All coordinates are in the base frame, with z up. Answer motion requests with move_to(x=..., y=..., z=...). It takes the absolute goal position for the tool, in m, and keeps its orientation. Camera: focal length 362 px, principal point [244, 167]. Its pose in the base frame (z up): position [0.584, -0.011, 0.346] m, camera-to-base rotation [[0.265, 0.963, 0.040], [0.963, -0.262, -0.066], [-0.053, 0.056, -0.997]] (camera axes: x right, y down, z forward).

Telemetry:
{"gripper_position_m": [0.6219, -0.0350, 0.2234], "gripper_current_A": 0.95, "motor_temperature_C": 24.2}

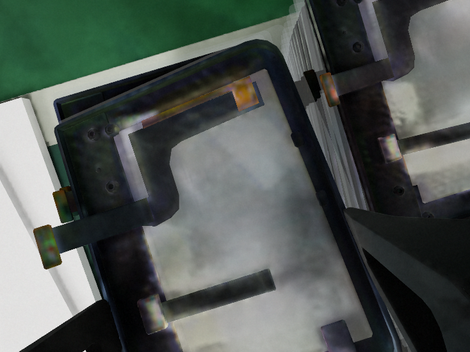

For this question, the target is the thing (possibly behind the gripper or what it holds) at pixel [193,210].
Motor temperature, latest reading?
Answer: 24.2 C
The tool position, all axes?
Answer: [0.6219, -0.0350, 0.2234]
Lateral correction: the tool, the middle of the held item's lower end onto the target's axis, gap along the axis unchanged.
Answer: move_to(x=0.6132, y=-0.0457, z=0.2234)
